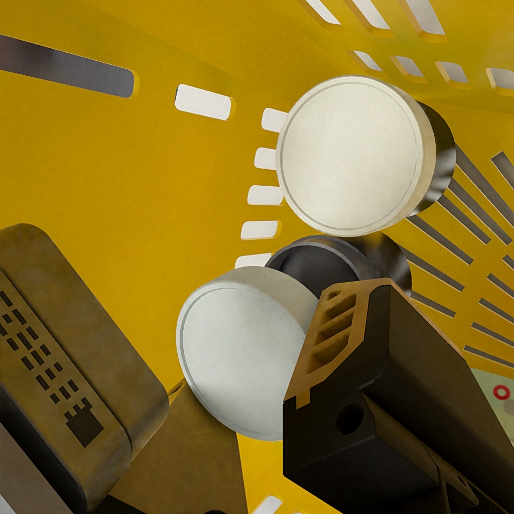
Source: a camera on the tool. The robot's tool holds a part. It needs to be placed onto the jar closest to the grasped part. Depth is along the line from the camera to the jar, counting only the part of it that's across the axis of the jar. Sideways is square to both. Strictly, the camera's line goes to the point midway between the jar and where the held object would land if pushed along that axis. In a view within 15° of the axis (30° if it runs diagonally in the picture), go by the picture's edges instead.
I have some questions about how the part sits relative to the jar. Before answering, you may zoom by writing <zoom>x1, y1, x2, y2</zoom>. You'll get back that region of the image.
<zoom>130, 150, 440, 460</zoom>
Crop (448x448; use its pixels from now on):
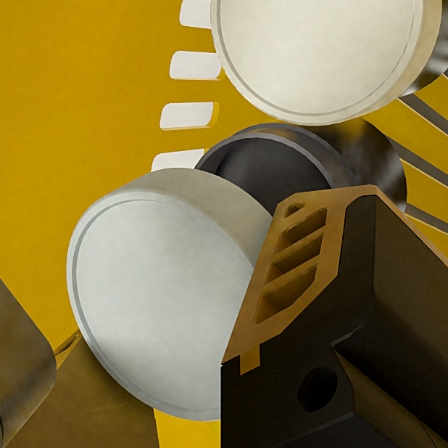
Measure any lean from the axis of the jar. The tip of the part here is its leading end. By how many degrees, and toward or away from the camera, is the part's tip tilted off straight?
4 degrees, toward the camera.
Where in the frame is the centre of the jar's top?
(260, 222)
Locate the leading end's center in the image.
(197, 280)
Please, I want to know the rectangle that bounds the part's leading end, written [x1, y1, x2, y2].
[103, 167, 307, 387]
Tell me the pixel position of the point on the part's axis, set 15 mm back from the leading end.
(161, 309)
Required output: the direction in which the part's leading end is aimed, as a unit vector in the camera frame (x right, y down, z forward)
[0.53, -0.28, 0.80]
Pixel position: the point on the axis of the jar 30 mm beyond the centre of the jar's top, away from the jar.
(203, 251)
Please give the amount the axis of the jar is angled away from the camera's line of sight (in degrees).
30°
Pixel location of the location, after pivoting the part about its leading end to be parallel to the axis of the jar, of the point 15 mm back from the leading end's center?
(161, 301)
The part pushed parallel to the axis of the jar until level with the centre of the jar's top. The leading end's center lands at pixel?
(262, 243)
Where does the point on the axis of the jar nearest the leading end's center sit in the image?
(195, 255)
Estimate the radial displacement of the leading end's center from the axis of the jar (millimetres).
5.8 mm
